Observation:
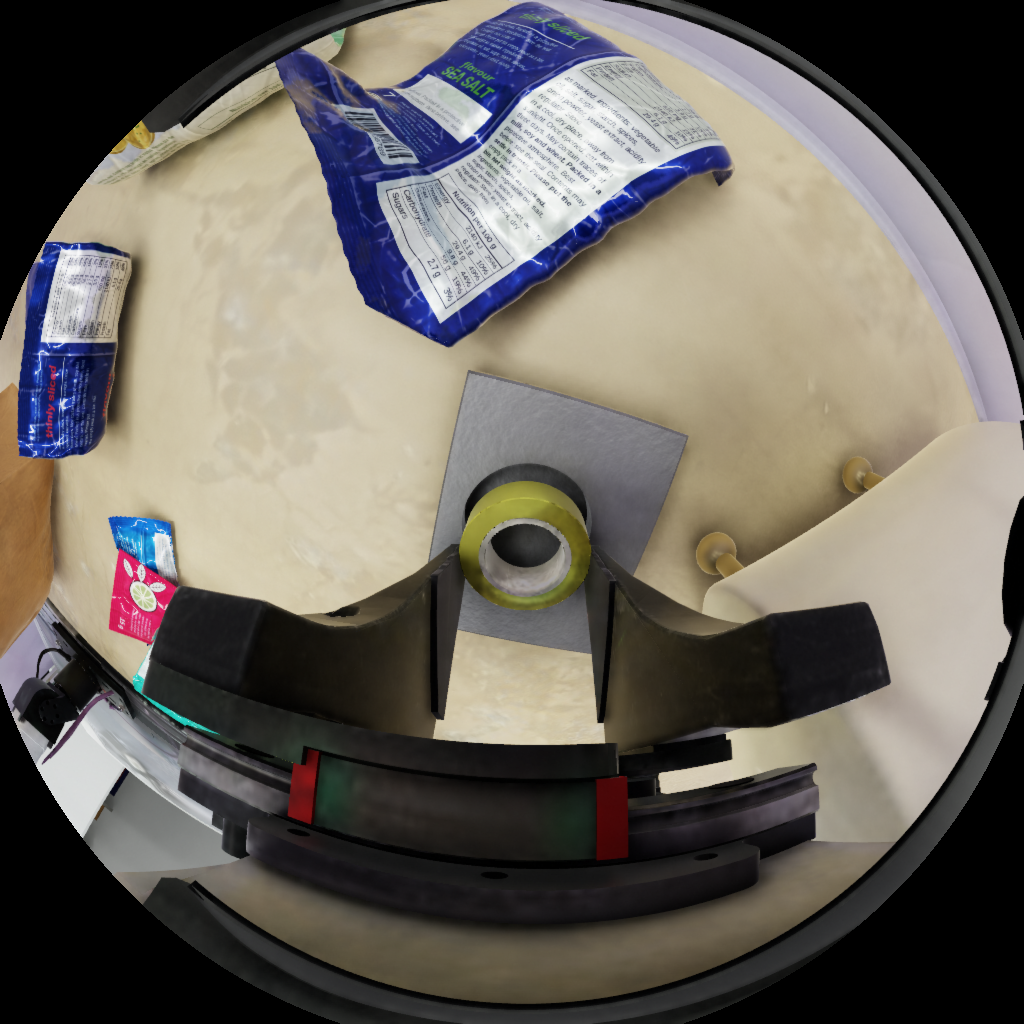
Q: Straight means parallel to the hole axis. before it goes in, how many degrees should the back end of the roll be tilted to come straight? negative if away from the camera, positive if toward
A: +2.6°
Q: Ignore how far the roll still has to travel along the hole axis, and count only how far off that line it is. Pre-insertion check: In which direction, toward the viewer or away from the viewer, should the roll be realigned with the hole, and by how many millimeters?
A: Toward the viewer, 3.3 mm
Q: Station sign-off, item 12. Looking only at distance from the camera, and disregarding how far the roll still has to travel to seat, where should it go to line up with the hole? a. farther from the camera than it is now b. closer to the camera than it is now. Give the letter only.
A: b
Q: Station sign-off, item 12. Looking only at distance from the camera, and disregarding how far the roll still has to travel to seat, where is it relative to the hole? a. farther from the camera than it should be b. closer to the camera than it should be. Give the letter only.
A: a
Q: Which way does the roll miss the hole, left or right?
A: left
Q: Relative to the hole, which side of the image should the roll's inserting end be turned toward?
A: Left
